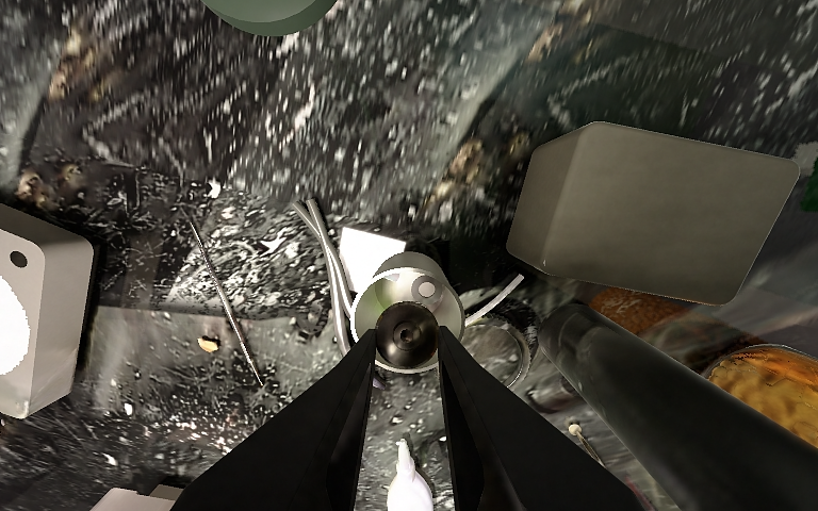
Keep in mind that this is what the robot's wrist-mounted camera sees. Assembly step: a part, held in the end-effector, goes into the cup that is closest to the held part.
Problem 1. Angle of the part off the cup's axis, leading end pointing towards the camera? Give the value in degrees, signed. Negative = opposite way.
-19
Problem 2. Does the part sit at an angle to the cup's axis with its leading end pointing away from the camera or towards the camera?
Away
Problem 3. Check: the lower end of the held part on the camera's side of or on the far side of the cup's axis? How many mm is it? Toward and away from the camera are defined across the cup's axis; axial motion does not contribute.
0.5 mm to the far side
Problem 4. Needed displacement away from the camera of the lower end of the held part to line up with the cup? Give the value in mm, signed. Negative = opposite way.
-0.5
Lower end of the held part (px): (406, 332)
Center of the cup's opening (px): (407, 323)
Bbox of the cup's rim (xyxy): [354, 271, 461, 369]
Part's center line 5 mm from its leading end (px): (406, 335)
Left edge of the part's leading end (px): (375, 330)
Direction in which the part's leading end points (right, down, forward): [0.00, 0.12, 0.99]
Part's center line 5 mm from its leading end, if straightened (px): (406, 338)
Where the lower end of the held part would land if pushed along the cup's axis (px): (407, 324)
